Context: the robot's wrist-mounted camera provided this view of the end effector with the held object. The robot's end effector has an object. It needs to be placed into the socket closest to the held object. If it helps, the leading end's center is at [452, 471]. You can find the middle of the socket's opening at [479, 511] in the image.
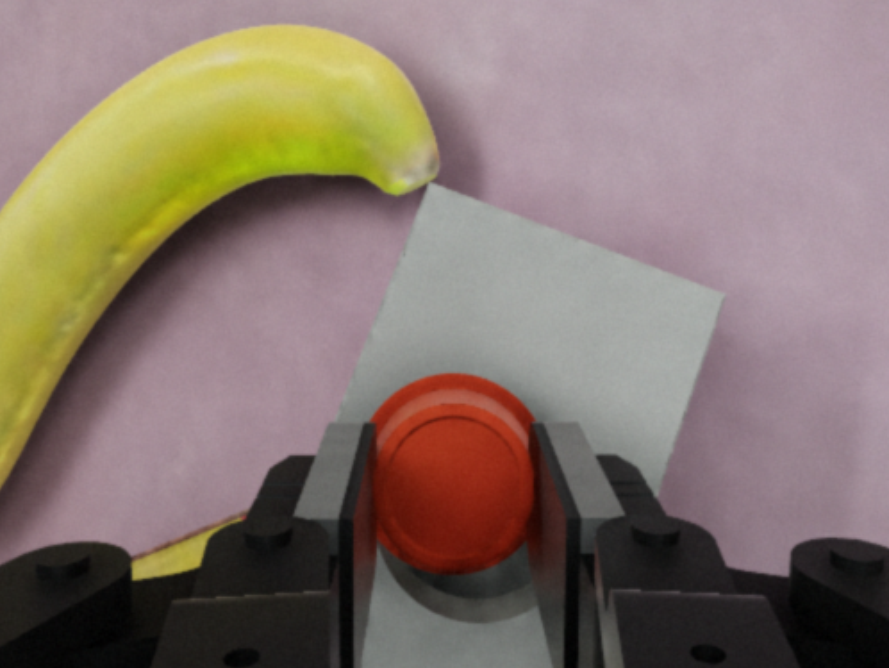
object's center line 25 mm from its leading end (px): [453, 484]
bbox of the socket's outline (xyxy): [373, 403, 585, 623]
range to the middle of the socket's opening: 16.5 cm
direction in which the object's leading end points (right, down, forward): [-0.02, 0.19, 0.98]
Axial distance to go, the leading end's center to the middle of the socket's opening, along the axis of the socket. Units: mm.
Hard to tell when looking along the axis: roughly 0 to 6 mm. A side view would help.
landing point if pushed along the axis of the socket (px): [452, 469]
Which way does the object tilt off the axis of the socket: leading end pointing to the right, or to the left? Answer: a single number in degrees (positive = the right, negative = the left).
-0.4
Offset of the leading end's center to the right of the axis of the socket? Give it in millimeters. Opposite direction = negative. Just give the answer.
-4
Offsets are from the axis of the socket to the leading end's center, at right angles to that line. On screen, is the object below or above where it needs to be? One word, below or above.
above
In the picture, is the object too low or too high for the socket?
It's too high in the picture.
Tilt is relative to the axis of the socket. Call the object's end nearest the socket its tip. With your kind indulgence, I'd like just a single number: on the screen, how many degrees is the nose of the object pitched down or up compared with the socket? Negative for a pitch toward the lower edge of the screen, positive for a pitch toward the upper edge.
-1.5°
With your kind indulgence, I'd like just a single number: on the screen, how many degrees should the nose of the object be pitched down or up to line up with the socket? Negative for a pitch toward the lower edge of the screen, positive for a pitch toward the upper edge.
+1.5°
